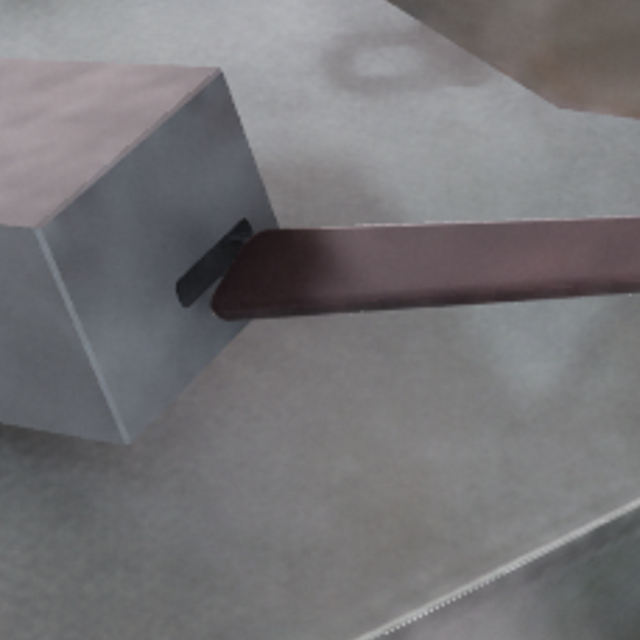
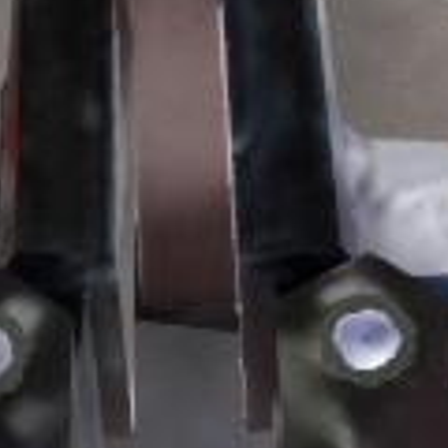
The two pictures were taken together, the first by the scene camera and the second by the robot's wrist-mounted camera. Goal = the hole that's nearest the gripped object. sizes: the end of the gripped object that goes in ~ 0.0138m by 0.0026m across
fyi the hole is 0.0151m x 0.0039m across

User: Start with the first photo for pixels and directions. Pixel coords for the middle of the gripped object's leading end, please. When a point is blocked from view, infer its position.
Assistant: (230, 275)
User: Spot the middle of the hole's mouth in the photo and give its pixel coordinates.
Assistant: (215, 262)
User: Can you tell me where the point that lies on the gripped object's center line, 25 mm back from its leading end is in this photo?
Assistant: (396, 266)
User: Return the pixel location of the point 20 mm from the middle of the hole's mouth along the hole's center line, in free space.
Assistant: (347, 277)
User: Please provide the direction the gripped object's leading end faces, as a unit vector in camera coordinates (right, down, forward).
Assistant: [-0.80, 0.06, 0.60]
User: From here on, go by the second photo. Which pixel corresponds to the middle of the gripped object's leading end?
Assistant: (202, 297)
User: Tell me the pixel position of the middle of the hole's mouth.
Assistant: (185, 310)
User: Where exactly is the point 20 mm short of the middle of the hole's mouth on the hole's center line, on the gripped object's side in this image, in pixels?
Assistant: (188, 230)
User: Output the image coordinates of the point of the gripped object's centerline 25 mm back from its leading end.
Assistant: (194, 218)
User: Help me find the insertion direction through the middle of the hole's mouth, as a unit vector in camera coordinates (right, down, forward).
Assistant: [-0.05, 0.61, 0.79]
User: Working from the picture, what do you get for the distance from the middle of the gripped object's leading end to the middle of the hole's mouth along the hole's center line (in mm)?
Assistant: 3.7
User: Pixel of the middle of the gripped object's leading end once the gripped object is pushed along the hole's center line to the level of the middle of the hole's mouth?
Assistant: (201, 311)
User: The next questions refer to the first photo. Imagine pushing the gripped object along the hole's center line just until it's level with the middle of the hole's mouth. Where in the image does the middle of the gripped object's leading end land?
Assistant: (206, 272)
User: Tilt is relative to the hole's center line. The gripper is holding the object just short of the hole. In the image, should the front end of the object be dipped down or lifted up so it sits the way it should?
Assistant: up
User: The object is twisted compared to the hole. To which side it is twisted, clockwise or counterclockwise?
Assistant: Counterclockwise
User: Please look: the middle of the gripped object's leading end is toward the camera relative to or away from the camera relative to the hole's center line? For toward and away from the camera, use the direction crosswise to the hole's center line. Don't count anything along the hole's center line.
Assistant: toward
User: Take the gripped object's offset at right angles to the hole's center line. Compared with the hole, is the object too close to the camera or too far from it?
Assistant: Too close
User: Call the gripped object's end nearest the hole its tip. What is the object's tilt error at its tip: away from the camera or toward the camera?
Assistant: The tip is off by 3° away from the camera.
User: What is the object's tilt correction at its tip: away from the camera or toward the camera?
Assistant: The tip needs 3° toward the camera.
